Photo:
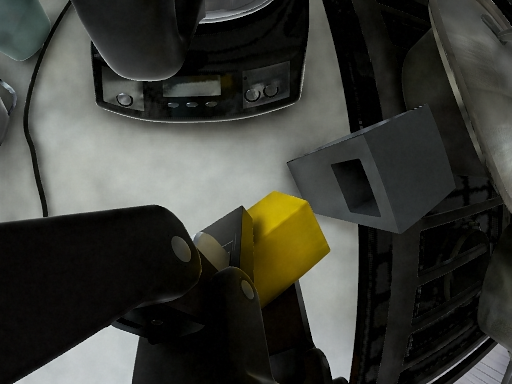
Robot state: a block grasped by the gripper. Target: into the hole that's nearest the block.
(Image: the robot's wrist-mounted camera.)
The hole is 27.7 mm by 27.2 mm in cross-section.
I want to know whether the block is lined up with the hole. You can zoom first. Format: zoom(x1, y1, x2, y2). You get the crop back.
zoom(220, 80, 440, 300)
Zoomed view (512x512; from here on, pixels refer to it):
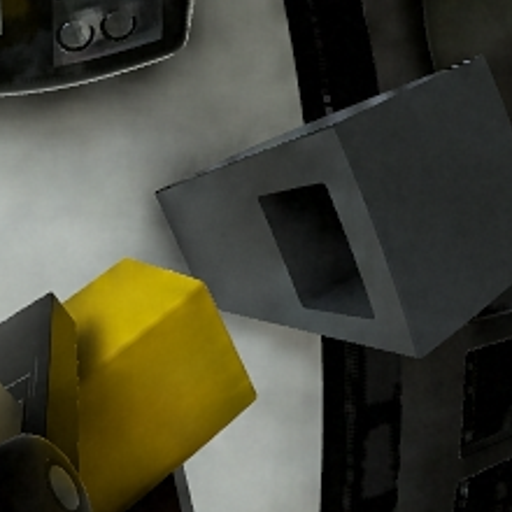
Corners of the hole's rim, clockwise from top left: (256,196), (324,181), (376,320), (302,307)
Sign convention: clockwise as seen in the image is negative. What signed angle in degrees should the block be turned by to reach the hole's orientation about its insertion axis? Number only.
14
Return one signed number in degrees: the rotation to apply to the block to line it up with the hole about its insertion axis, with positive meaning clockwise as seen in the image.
-14
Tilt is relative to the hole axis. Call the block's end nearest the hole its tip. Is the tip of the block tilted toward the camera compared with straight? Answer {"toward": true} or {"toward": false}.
{"toward": false}
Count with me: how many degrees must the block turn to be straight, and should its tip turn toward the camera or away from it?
5 degrees, toward the camera.
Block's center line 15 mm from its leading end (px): (128,373)
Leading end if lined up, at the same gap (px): (190,321)
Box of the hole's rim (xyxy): [256, 181, 376, 320]
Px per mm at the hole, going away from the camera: 2.4
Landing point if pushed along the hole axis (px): (314,255)
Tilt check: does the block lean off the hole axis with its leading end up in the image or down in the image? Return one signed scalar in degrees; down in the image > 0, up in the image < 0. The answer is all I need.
-11
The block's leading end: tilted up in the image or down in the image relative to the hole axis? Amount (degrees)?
11° up
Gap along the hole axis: 29.1 mm
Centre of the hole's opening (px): (312,252)
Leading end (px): (191,323)
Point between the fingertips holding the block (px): (67,410)
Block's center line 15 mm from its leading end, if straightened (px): (119,361)
